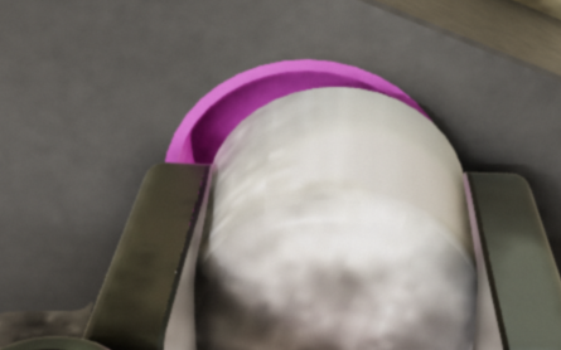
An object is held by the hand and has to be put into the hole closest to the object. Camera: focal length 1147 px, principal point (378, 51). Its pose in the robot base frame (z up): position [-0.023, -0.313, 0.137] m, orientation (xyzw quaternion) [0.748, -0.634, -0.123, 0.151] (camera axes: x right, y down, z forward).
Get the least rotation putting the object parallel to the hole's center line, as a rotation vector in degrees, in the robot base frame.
[-2, 3, 0]
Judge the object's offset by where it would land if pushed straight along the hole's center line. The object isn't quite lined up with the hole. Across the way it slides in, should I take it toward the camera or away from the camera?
away
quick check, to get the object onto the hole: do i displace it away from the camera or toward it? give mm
away from the camera, 1.9 mm
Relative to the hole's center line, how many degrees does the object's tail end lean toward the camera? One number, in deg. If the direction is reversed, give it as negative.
-3
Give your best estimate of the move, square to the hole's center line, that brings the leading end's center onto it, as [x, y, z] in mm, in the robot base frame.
[-2.2, 3.0, 0.0]
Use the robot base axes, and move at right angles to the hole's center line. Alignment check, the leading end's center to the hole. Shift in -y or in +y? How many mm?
3.0 mm +y
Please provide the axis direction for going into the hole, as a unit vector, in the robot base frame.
[0.00, 0.00, -1.00]
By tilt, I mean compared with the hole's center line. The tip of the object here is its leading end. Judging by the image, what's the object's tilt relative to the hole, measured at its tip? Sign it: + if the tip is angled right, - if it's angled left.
-2°
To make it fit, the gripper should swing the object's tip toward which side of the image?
Right
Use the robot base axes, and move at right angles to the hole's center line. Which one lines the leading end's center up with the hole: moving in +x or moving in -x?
-x
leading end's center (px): (336, 201)
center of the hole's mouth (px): (308, 194)
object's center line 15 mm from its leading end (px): (336, 286)
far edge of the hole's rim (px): (301, 306)
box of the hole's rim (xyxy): [174, 71, 442, 306]
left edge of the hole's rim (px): (173, 184)
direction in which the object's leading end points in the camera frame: [-0.03, -0.44, 0.90]
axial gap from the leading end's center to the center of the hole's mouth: 4.7 mm
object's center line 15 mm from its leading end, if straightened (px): (332, 278)
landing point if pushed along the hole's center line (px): (337, 181)
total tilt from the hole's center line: 4°
